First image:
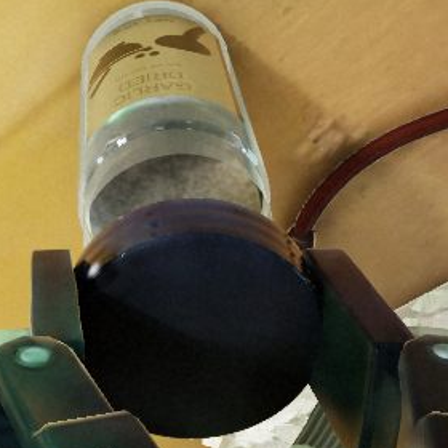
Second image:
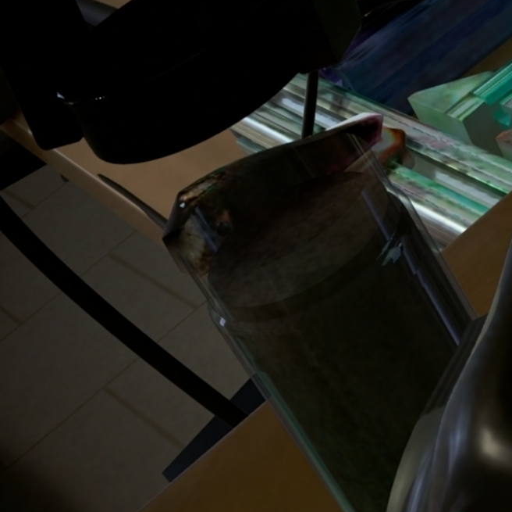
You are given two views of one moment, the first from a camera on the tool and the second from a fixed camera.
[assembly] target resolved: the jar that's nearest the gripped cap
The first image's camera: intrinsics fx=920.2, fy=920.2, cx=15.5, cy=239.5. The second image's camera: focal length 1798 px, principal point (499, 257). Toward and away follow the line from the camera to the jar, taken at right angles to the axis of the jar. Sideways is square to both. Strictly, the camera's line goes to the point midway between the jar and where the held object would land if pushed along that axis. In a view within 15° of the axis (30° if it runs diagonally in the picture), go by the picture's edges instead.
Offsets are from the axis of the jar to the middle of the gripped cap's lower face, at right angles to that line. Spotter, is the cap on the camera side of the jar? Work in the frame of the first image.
Yes
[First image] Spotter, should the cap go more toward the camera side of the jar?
No
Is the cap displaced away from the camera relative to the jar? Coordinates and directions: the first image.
No
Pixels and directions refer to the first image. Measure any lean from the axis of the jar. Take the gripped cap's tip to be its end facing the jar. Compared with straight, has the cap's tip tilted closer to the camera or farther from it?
Farther from the camera.
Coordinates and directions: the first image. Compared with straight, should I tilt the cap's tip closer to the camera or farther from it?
Closer to the camera.
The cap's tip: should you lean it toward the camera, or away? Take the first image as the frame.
toward
